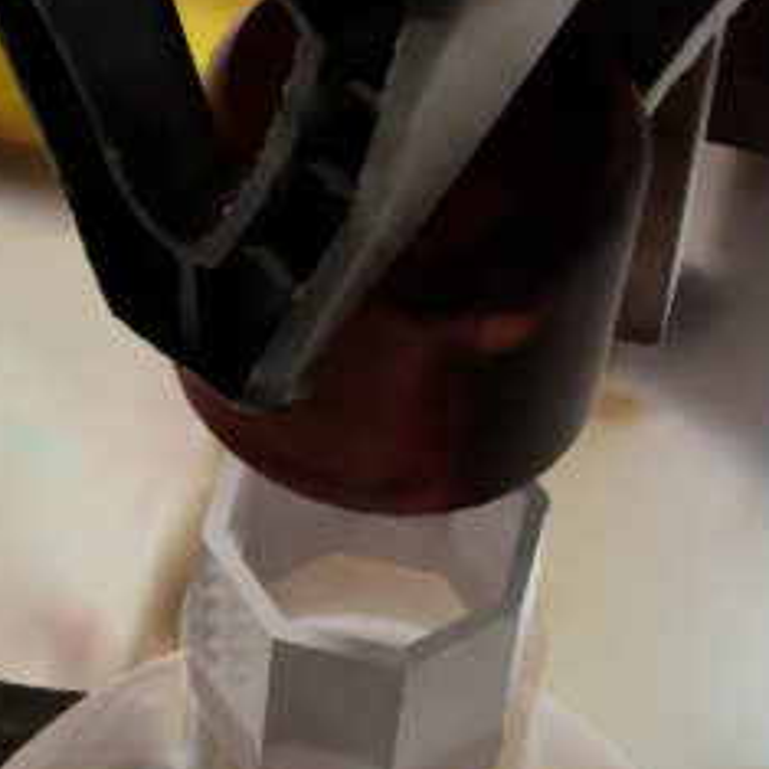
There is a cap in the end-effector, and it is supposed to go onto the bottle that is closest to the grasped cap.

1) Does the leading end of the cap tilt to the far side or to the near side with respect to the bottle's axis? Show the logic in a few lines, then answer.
If it were straight, the cap would be seen about 33° from end-on
It's seen about 38° from end-on
Its tail end leans 38 - 33 = 5° to the far side, so its leading end points to the near side
=> Near side
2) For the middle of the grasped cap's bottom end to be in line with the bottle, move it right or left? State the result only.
Right
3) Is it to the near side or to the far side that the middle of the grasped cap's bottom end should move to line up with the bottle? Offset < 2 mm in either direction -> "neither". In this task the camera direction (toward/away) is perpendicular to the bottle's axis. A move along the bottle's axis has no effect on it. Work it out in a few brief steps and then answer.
Leading end at (385, 337), bottle at (377, 518)
Gap along the axis ≈ 14.6 mm
Pushed straight on, it lands at (371, 461)
Its miss has a component of 55.9 px to the far side
Scale that way ≈ 13.19 px/mm
Offset = 55.9 / 13.19 = 4.2 mm
=> Near side
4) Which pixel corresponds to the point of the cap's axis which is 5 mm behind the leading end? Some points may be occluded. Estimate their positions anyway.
(395, 288)
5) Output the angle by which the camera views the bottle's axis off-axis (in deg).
32°
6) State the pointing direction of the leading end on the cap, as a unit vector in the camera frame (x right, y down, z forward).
[-0.12, 0.56, 0.82]
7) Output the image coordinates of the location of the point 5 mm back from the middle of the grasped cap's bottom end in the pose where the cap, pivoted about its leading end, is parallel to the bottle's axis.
(390, 293)
